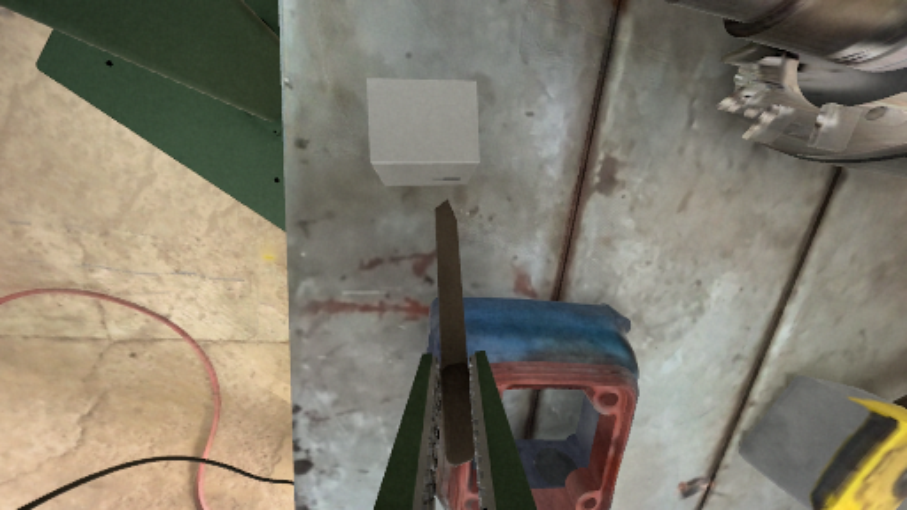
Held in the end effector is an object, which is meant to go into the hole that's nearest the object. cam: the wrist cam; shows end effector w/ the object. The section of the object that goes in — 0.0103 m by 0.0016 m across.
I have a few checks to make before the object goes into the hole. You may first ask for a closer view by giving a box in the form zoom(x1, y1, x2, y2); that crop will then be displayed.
zoom(360, 120, 540, 300)
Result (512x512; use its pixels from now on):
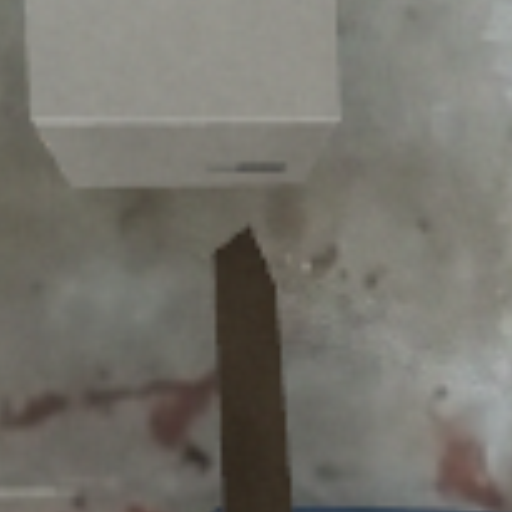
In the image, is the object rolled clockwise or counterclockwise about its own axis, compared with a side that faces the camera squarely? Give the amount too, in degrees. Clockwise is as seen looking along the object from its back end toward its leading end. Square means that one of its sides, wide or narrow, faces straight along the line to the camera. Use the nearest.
Can't tell exactly from this view: somewhere between 32 degrees clockwise and 5 degrees counterclockwise. I'd look again from closer, or from another side.
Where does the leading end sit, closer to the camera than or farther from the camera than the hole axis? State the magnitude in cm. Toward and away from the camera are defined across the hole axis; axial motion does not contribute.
Unclear from this view: probably between 0.20 cm closer and 1.00 cm farther. A closer look or another angle would help.
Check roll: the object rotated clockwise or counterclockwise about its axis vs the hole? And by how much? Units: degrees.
Unclear from this view: somewhere between 26 degrees clockwise and 11 degrees counterclockwise. A closer look or another angle would help.
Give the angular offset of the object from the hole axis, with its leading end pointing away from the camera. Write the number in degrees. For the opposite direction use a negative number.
-1
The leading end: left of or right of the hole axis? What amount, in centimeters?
0.05 cm left
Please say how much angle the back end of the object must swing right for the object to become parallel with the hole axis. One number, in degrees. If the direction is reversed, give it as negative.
-1
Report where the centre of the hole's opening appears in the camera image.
(244, 168)
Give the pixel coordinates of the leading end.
(243, 225)
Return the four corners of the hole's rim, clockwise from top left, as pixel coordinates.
(204, 165), (286, 164), (283, 171), (203, 172)
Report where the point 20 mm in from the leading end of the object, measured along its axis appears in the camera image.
(250, 350)
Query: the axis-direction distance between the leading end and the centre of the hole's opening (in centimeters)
0.82
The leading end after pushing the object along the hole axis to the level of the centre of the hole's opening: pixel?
(241, 174)
